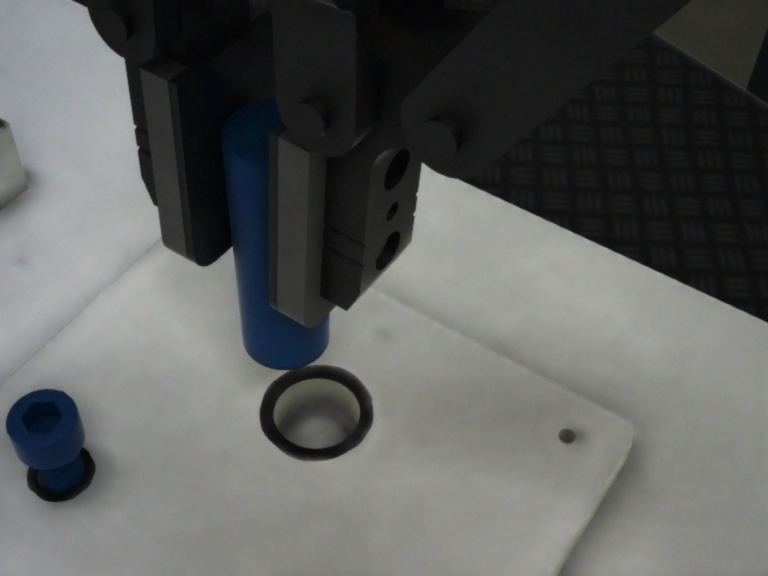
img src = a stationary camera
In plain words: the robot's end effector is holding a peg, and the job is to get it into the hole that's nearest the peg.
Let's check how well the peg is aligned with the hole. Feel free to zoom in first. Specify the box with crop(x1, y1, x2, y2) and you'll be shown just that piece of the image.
crop(150, 200, 430, 480)
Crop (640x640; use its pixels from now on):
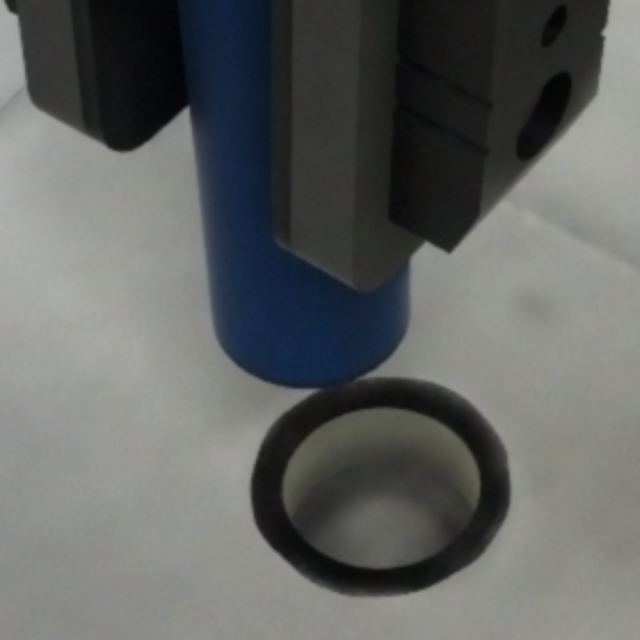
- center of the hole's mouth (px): [381, 483]
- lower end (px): [311, 312]
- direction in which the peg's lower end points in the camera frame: [-0.03, 0.65, 0.76]
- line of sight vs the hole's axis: 34 degrees
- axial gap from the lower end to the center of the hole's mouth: 25 mm
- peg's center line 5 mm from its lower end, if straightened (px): [308, 273]
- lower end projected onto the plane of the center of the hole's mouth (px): [323, 489]
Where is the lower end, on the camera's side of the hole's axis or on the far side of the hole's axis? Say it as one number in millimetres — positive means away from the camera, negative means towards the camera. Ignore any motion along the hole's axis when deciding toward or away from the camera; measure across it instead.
0
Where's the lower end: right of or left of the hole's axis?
left
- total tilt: 0 degrees
